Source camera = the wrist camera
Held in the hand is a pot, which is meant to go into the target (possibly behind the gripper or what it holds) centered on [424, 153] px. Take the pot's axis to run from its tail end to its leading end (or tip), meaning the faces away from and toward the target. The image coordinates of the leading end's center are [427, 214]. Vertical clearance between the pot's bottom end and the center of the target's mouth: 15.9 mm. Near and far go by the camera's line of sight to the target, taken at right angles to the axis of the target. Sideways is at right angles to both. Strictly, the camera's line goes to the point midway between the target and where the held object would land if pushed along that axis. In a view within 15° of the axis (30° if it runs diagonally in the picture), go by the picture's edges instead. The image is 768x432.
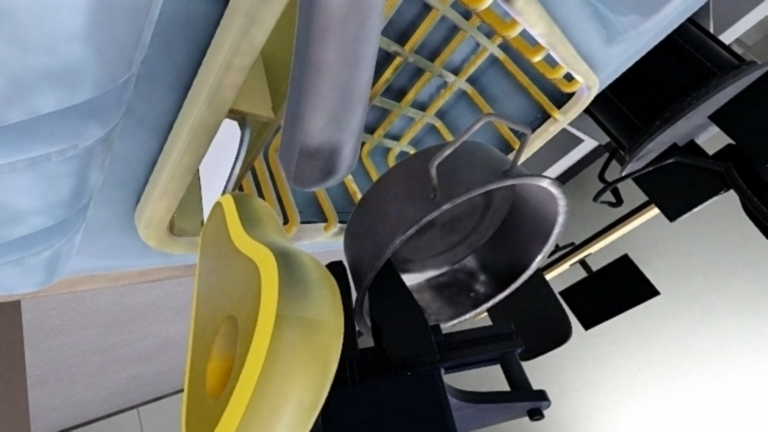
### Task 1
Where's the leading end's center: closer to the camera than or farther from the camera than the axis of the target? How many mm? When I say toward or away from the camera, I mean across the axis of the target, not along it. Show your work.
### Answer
Leading end at [427, 214], target at [424, 153]
Gap along the axis ≈ 15.9 mm
Pushed straight in, it lands at [410, 187]
Its miss has a component of 20.2 px farther from the camera
Scale that way ≈ 0.96 px/mm
Offset = 20.2 / 0.96 = 21.0 mm
Answer: farther, 21.0 mm
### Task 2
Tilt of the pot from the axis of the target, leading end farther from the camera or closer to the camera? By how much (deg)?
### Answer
farther, 15°
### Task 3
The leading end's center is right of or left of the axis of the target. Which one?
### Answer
left
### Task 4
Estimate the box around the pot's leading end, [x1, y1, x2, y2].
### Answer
[343, 137, 502, 272]
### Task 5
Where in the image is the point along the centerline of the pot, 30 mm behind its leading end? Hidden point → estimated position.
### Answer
[461, 262]
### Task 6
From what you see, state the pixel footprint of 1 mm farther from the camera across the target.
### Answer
1.1
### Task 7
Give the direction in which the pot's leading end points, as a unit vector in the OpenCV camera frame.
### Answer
[-0.40, -0.68, 0.62]
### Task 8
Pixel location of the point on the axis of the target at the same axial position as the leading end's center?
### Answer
[444, 182]
